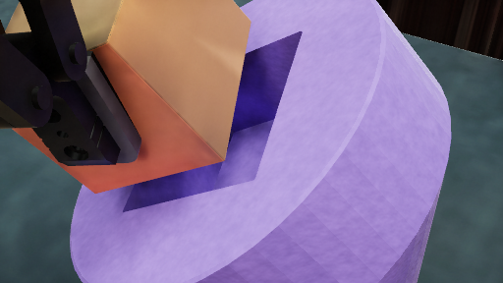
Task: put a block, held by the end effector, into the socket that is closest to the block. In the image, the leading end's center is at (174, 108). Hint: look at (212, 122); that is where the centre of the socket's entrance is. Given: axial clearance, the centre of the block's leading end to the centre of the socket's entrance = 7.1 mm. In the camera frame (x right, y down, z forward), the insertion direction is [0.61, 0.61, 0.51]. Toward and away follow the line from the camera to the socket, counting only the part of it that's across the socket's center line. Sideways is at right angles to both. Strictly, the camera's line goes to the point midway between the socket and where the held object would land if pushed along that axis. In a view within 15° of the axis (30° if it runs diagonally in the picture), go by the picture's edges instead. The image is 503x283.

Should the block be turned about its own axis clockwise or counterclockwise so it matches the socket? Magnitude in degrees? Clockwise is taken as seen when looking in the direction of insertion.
4 deg clockwise

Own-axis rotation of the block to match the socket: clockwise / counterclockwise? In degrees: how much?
4 deg clockwise

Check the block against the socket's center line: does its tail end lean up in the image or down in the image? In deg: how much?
1 deg down

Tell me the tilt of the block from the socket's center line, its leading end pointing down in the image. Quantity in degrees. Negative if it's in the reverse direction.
-1

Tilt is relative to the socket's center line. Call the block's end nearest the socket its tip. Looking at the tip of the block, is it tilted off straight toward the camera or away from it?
Away

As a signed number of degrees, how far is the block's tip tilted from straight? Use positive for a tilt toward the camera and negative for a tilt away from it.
-8°

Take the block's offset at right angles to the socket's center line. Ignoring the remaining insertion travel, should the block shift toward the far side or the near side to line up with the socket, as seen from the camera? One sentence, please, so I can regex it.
It should shift toward the near side.

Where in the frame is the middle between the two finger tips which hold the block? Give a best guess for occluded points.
(126, 67)

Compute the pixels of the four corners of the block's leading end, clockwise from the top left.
(133, 66), (253, 20), (225, 161), (94, 197)

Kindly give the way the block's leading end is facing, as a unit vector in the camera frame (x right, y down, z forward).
[0.56, 0.54, 0.62]

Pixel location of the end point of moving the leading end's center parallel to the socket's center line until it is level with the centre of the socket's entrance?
(189, 122)
